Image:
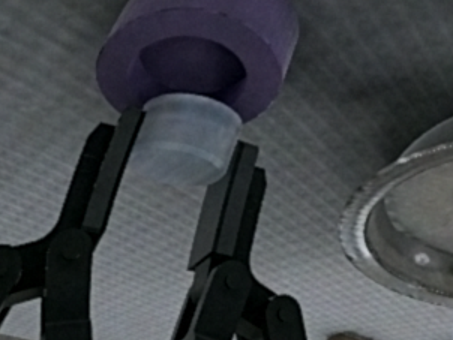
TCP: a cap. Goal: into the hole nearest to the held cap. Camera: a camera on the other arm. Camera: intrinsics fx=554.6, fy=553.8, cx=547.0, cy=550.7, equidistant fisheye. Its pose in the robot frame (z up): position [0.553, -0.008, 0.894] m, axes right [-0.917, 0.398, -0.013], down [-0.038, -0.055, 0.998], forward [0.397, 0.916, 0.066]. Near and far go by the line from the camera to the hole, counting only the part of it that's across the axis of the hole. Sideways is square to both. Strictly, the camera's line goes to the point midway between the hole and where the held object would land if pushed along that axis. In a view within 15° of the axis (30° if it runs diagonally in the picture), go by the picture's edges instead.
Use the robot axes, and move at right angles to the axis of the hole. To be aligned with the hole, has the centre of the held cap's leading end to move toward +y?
no
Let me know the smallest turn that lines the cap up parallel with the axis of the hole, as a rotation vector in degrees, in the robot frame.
[3, -13, 0]
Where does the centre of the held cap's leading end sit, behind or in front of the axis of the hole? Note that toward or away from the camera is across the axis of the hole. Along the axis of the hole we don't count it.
behind
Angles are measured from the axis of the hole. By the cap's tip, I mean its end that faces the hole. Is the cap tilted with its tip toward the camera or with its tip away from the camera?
It's tilted 13° with its tip toward the camera.
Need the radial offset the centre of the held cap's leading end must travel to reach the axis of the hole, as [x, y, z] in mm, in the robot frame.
[-9.9, -10.6, 0.0]
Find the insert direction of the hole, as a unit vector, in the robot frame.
[0.00, 0.00, -1.00]
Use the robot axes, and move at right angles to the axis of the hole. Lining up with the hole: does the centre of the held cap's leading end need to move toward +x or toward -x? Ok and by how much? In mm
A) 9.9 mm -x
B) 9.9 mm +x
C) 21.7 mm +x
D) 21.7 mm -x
A
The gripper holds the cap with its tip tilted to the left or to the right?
The tip is tilted to the right.
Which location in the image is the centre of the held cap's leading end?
[192, 118]
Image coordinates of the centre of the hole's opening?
[186, 79]
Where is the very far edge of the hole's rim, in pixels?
[173, 115]
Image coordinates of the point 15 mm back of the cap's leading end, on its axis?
[175, 163]
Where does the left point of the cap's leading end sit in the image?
[143, 109]
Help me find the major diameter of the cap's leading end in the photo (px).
100 px
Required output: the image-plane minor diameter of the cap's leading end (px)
44 px
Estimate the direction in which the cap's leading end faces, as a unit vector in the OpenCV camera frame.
[0.19, -0.96, -0.20]
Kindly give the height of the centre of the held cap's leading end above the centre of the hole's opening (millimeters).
3.4 mm
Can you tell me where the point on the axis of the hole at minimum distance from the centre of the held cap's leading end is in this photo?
[182, 87]
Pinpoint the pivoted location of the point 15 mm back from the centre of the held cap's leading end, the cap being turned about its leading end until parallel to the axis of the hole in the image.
[178, 158]
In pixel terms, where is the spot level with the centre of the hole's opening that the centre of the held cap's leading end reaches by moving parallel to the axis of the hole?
[195, 110]
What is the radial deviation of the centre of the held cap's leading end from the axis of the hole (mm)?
14.5 mm
